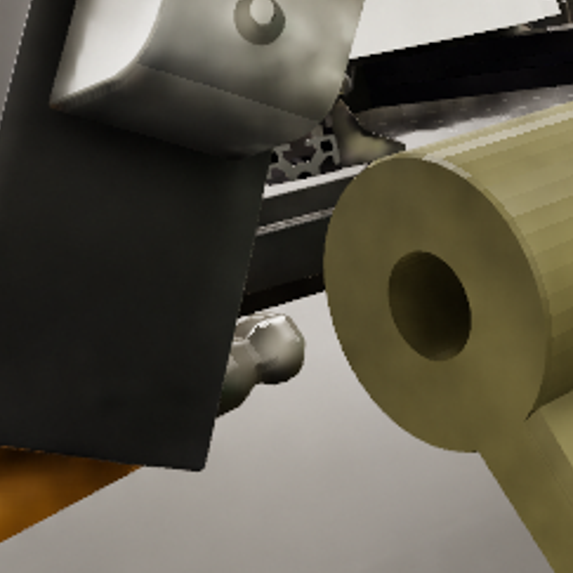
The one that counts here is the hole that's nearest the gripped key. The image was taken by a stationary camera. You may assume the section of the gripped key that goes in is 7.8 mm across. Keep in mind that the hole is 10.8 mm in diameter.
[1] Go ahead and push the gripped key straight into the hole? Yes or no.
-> No. Swing the gripped key's tail end 4° toward the top of the picture and 6° toward the viewer, pivoting on its leading end. Move the gripped key 2 mm toward the bottom of the picture. Then guide it straight in.
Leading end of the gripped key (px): (289, 338)
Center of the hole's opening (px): (428, 306)
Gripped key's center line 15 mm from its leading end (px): (137, 414)
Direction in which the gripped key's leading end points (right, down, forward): [0.63, -0.30, 0.72]
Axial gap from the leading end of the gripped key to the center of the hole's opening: 16 mm
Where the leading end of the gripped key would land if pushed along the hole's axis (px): (420, 285)
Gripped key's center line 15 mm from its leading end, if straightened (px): (140, 397)
